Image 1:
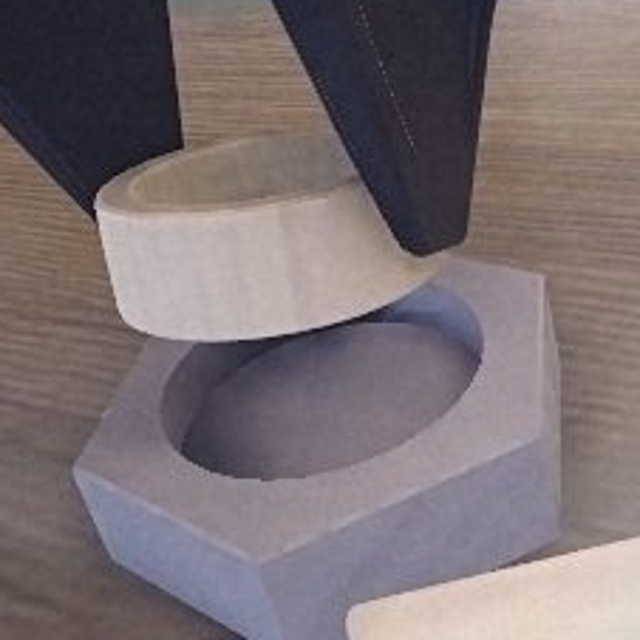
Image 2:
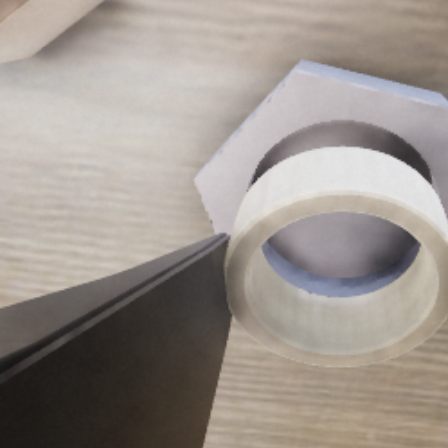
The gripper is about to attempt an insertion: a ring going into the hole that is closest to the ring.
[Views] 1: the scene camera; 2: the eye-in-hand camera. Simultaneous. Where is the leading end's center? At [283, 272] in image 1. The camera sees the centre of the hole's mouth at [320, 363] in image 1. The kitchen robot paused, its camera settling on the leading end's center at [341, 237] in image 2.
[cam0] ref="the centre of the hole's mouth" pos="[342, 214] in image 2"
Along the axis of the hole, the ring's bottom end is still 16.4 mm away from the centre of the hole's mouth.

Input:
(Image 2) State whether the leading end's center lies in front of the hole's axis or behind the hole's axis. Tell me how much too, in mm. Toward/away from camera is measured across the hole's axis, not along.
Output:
2.3 mm in front
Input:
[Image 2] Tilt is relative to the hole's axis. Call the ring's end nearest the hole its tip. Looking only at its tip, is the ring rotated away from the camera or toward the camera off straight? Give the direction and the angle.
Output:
Toward the camera, 11°
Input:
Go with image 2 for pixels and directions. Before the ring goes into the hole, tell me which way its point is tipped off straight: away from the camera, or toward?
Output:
Toward
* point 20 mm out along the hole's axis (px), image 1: [282, 239]
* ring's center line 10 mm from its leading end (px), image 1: [270, 198]
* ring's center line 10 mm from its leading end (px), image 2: [341, 271]
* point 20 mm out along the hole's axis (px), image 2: [342, 256]
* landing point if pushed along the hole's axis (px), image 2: [341, 205]
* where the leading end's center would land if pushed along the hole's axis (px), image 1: [314, 374]
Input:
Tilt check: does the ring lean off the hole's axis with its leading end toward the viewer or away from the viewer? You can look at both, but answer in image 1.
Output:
toward
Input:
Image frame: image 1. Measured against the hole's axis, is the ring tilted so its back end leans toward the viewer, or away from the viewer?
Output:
away
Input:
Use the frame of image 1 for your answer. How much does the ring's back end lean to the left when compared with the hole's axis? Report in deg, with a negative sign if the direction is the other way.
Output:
-6
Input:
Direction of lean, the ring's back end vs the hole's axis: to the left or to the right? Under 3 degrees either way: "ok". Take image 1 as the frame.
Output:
right
